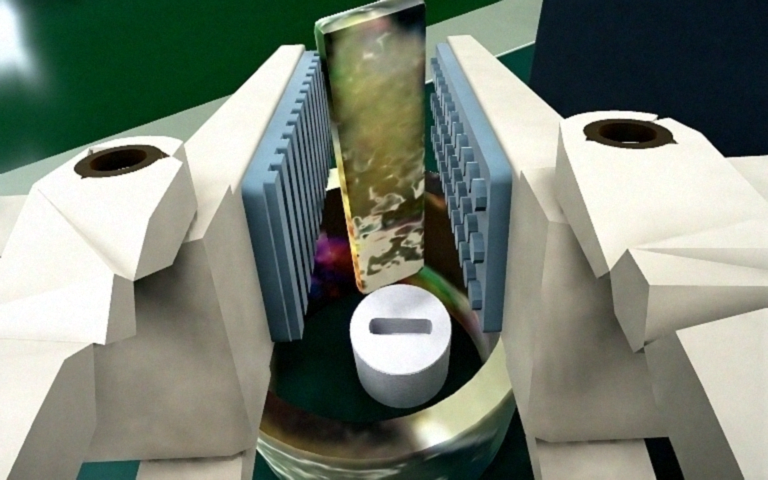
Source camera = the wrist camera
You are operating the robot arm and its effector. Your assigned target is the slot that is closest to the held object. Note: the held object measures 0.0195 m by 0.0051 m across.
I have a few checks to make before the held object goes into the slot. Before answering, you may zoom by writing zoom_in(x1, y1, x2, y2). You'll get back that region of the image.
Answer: zoom_in(180, 30, 550, 400)
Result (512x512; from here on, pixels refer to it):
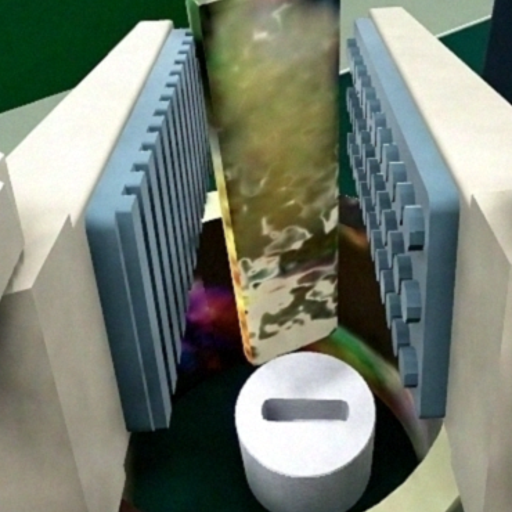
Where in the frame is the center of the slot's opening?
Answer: [305, 410]
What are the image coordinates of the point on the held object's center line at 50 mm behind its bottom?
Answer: [277, 162]
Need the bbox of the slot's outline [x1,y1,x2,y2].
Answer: [261, 398, 349, 422]
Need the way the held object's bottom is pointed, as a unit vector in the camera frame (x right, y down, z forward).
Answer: [0.05, 0.60, 0.80]
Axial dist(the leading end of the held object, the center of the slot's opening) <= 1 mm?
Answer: no
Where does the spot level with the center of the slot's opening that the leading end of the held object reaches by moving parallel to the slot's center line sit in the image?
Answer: [296, 412]
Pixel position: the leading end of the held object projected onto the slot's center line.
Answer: [301, 340]
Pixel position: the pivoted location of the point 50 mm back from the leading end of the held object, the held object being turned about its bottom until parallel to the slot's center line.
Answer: [278, 160]
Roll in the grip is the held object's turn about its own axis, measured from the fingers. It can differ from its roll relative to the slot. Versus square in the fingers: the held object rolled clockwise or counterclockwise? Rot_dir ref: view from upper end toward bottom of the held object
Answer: counterclockwise
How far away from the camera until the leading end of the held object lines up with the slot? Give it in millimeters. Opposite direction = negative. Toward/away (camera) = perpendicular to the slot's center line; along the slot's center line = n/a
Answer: 0
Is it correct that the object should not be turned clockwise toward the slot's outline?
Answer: No
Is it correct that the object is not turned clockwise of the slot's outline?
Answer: Yes
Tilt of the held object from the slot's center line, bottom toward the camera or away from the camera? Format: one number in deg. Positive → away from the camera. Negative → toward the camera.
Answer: +1
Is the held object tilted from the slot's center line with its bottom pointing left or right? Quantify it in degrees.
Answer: 0°
